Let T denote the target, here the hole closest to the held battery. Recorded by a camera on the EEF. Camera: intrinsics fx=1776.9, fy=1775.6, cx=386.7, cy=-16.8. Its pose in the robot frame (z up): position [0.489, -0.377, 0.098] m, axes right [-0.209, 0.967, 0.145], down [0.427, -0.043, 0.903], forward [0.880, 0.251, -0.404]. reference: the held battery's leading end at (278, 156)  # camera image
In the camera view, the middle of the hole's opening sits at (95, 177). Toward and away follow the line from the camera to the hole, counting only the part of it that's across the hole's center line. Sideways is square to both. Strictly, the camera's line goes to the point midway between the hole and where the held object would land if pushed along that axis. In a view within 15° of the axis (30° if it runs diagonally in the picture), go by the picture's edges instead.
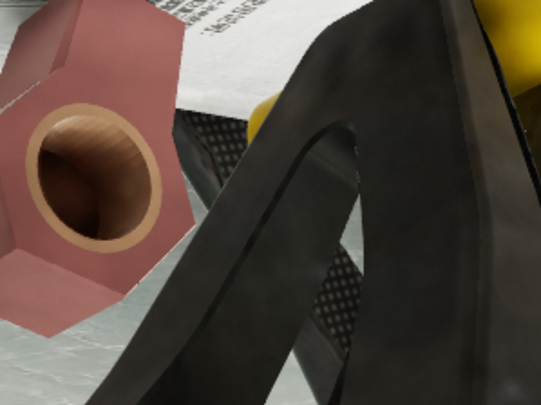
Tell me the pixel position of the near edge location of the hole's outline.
(47, 204)
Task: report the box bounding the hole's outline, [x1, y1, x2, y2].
[37, 115, 151, 240]
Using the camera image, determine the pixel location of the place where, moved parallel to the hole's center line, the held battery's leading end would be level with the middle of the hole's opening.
(129, 240)
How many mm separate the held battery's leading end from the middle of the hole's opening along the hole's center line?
25.4 mm
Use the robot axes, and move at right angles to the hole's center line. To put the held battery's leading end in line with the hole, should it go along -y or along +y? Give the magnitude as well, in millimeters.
-y, 3.0 mm
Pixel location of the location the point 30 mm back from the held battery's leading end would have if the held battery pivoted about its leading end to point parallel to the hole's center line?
(499, 30)
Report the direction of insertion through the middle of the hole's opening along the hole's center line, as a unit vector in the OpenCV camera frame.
[-0.63, 0.40, 0.66]
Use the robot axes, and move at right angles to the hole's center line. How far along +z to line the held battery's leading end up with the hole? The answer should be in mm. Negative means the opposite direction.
-6.4
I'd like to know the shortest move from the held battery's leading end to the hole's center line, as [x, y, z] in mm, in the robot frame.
[-1.6, -3.0, -6.4]
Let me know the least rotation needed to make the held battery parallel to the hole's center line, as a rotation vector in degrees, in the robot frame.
[1, 3, 7]
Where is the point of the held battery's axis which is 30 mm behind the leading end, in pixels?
(526, 21)
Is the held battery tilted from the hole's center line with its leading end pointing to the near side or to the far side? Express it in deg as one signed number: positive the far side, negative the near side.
-7
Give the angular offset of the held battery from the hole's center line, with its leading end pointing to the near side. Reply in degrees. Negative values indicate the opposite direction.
7
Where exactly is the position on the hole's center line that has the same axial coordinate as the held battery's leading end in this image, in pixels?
(240, 86)
